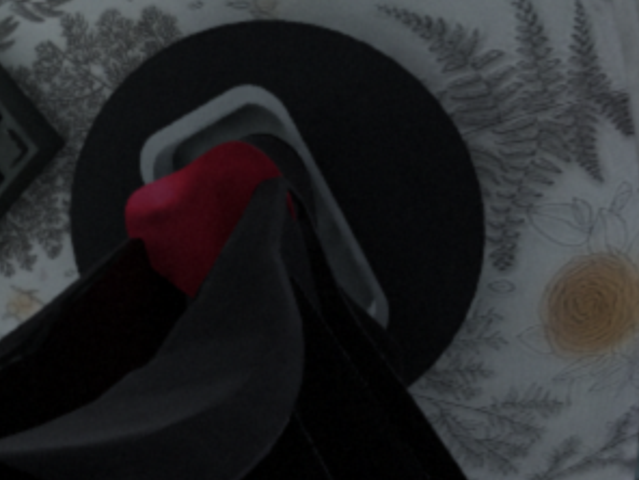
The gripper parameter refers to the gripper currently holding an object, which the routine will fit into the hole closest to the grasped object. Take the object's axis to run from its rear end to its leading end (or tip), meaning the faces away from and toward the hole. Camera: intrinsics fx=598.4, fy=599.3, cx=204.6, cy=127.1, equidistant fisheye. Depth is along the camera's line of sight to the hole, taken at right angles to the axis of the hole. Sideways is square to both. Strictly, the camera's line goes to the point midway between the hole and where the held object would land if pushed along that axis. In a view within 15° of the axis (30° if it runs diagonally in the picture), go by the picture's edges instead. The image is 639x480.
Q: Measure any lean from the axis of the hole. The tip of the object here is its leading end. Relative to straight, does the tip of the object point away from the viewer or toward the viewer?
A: away
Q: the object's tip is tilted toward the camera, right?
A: no
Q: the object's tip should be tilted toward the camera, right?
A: yes
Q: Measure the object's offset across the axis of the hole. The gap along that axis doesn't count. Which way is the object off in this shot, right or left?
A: It's off to the right.
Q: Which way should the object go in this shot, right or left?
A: It should go left.
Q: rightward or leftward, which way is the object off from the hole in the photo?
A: rightward
